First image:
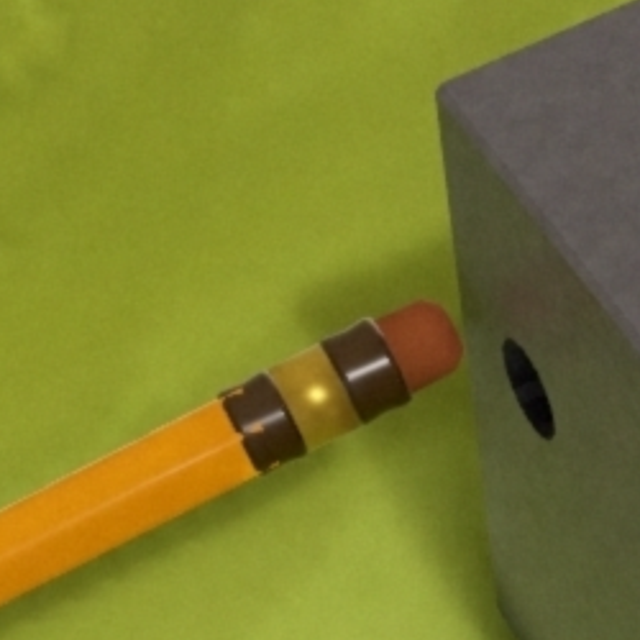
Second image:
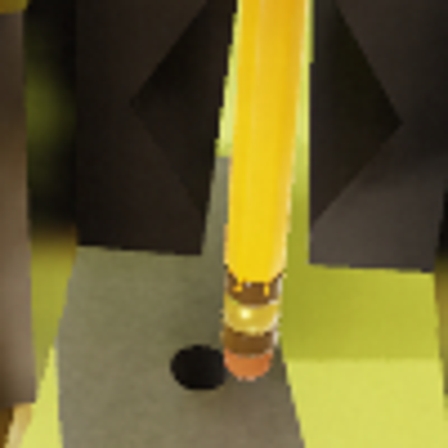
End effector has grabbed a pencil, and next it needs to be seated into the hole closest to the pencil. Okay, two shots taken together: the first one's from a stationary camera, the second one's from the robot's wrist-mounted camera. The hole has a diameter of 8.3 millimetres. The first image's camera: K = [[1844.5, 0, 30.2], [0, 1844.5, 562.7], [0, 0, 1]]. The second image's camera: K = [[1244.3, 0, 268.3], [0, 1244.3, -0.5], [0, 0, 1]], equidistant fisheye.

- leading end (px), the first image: [453, 327]
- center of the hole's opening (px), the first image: [528, 389]
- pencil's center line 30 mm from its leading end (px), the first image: [98, 507]
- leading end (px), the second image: [246, 368]
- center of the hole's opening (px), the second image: [200, 367]
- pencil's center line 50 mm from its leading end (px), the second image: [271, 40]
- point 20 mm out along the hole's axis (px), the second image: [205, 266]
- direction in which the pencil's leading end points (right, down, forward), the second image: [-0.06, 0.90, 0.44]
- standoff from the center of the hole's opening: 3 mm
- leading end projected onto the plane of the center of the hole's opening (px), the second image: [245, 382]
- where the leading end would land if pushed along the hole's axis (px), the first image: [490, 311]

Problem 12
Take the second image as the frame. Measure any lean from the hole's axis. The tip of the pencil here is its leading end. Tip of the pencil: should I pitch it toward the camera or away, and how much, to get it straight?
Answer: Away, 7°

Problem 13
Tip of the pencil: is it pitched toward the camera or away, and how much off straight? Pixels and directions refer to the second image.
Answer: Toward, 7°

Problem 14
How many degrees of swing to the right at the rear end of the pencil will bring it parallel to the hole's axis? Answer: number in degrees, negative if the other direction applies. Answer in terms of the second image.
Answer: +1

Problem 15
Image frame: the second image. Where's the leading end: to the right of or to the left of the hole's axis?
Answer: right

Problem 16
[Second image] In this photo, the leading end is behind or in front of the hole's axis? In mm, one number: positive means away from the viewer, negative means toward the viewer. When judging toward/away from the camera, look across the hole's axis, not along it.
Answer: -2

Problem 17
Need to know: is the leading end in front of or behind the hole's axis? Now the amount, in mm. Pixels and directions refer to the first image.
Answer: behind, 1 mm

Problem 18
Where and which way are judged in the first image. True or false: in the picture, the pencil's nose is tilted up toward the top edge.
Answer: True

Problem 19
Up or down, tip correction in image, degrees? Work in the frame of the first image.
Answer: Down 4°
